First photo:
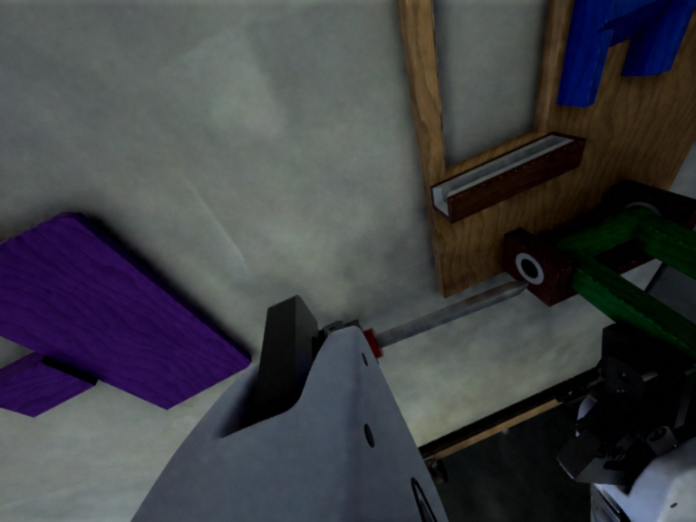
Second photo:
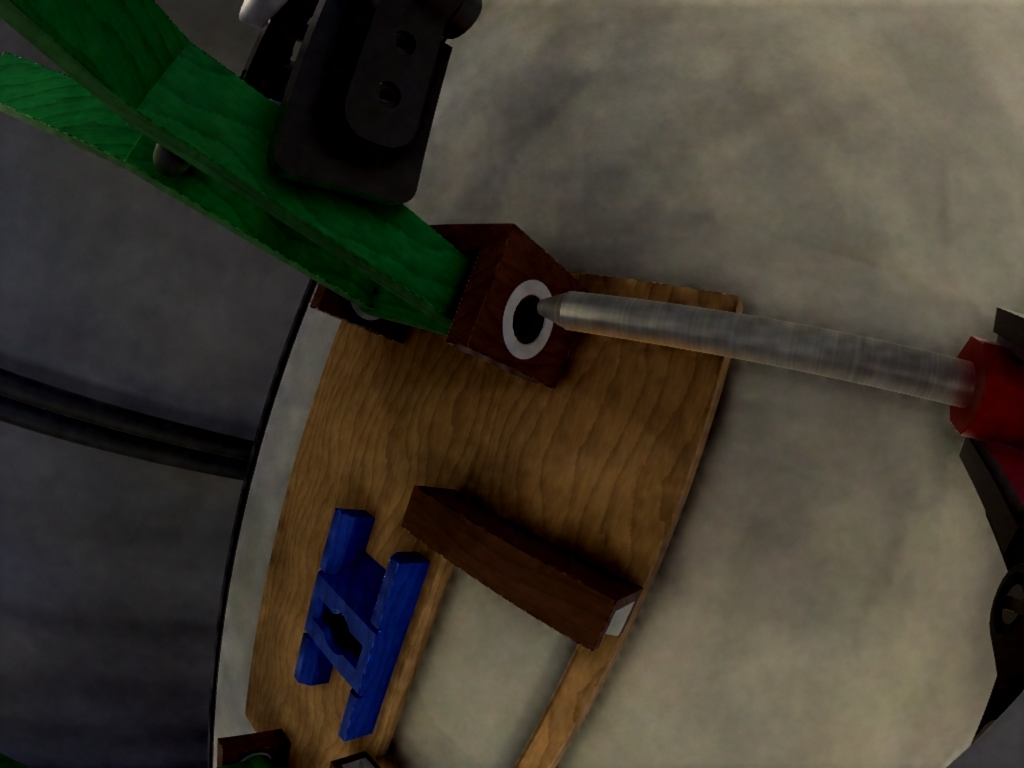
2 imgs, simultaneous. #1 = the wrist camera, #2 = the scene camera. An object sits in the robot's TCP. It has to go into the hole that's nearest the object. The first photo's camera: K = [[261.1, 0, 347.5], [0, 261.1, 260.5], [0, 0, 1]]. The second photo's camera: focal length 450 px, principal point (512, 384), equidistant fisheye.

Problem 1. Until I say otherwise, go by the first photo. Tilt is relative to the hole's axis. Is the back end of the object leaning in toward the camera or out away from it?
away
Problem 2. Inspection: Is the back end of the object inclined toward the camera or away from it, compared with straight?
The back end is inclined 6.1° away from the camera.
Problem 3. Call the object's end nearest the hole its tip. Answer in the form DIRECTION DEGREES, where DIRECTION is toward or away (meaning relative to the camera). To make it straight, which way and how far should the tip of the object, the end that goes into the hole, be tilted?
away 6.1
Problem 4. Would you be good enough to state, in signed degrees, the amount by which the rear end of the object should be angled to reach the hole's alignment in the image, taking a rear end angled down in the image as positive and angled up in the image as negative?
+2.6°
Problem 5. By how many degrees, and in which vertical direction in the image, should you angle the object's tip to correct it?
2.6° up
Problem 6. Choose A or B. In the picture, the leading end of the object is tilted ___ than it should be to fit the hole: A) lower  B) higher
A
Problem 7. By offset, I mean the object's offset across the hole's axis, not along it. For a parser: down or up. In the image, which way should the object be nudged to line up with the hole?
up
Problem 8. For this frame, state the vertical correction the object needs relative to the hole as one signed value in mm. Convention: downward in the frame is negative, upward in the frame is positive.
+7.2 mm
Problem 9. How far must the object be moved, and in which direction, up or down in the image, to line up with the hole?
7.2 mm up
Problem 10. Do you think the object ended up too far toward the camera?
Yes
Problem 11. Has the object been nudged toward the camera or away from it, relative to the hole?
Toward it
